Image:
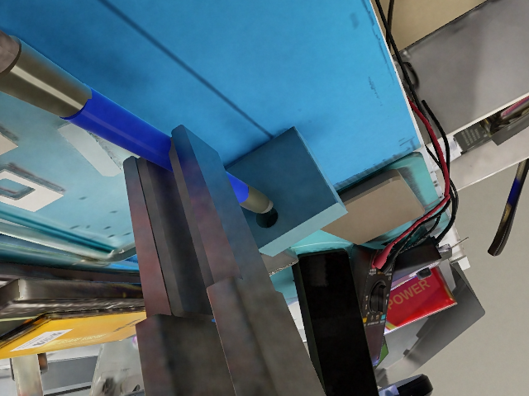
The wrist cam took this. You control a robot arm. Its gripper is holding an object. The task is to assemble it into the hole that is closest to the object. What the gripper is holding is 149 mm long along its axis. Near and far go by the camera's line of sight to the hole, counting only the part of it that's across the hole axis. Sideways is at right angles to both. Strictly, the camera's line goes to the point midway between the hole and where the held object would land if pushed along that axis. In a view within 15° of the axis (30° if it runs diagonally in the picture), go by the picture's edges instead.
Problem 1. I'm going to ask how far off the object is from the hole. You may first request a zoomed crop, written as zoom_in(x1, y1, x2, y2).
zoom_in(220, 160, 320, 260)
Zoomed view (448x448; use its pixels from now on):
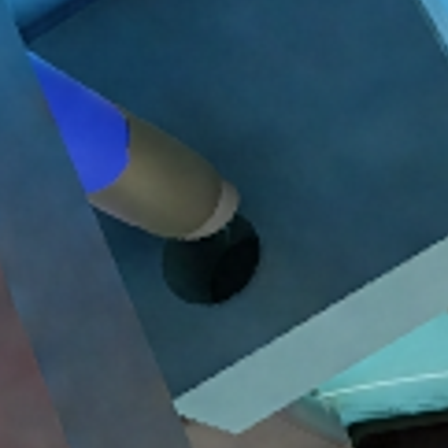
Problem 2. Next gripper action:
Shift the object 3.8 mm down in the image and 2.0 mm toward the camera. Then slide it straight in.
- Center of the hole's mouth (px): [210, 256]
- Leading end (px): [200, 208]
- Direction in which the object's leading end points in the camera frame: [0.37, 0.22, 0.90]
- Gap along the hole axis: 3.2 mm
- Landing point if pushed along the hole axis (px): [212, 215]
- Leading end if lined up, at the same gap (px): [198, 250]
